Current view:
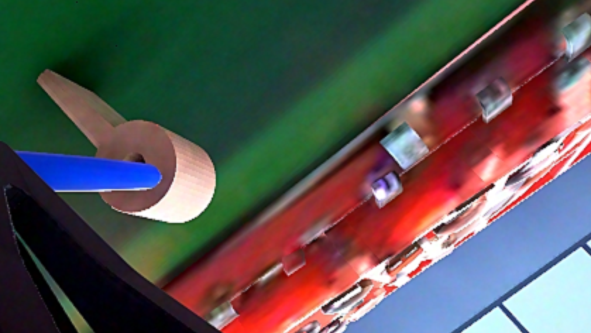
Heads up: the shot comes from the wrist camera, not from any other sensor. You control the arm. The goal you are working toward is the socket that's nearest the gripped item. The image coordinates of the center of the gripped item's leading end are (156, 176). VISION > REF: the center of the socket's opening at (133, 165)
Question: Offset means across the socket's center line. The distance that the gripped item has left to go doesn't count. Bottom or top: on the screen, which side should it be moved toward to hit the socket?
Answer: top

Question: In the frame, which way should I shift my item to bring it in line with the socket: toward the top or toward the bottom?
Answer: top

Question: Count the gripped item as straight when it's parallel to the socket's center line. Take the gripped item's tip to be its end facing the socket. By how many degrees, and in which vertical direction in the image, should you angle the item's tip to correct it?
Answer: 7° down

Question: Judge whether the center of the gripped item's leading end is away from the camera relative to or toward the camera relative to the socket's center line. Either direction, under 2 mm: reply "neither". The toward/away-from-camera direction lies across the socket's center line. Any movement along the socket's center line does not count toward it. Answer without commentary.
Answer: Toward

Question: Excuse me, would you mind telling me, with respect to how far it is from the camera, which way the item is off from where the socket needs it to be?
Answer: Too near the camera

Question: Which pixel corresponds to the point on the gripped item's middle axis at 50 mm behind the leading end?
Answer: (49, 172)

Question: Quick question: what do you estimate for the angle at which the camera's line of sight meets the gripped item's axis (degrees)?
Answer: 26°

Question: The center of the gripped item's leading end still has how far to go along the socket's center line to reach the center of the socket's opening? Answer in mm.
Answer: 2.9 mm

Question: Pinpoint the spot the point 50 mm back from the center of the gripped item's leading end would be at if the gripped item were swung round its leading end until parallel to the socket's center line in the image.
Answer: (57, 142)

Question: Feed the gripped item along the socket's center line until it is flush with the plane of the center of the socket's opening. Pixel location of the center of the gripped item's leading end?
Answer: (160, 178)
